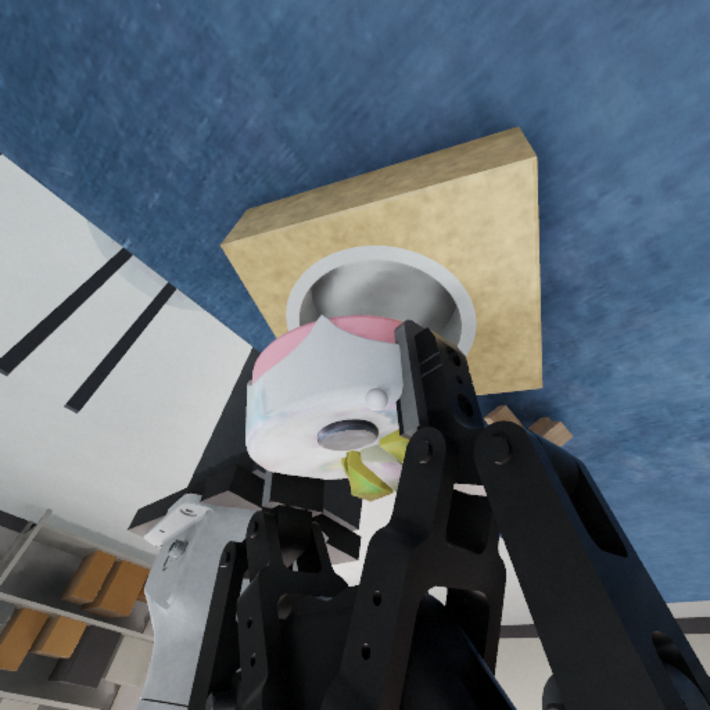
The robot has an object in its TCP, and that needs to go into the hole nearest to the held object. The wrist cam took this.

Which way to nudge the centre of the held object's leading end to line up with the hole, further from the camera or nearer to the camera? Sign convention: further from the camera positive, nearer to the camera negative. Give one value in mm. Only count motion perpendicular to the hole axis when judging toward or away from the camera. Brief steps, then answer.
Leading end at [346, 371], hole at [378, 331]
Gap along the axis ≈ 33.2 mm
Pushed straight in, it lands at [357, 315]
Its miss has a component of 11.9 px nearer to the camera
Scale that way ≈ 1.75 px/mm
Offset = 11.9 / 1.75 = 6.8 mm
=> 6.8
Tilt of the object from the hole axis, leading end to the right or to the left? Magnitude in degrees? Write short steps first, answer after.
Leading end at [346, 371]
30 mm back along its center line: [356, 447]
If it were straight, that would be at [332, 439]
The difference has a component of 24.8 px to the right
At about 3.08 px/mm, that's 24.8 / 3.08 = 8.1 mm
Its back end leans asin(8.1 / 30) = 16° that way, so its leading end points to the left
=> 16° left
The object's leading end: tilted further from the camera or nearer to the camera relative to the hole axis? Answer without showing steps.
nearer
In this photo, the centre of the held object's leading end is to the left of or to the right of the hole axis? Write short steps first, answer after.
Leading end at [346, 371], hole at [378, 331]
Gap along the axis ≈ 33.2 mm
Pushed straight in, it lands at [357, 315]
Its miss has a component of 23.2 px to the left
Scale that way ≈ 2.28 px/mm
Offset = 23.2 / 2.28 = 10.2 mm
=> left
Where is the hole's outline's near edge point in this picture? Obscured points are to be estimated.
[392, 261]
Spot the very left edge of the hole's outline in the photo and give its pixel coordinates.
[299, 318]
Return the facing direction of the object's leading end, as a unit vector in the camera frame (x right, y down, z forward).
[-0.12, -0.82, 0.55]
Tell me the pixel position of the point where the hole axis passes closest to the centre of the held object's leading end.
[370, 387]
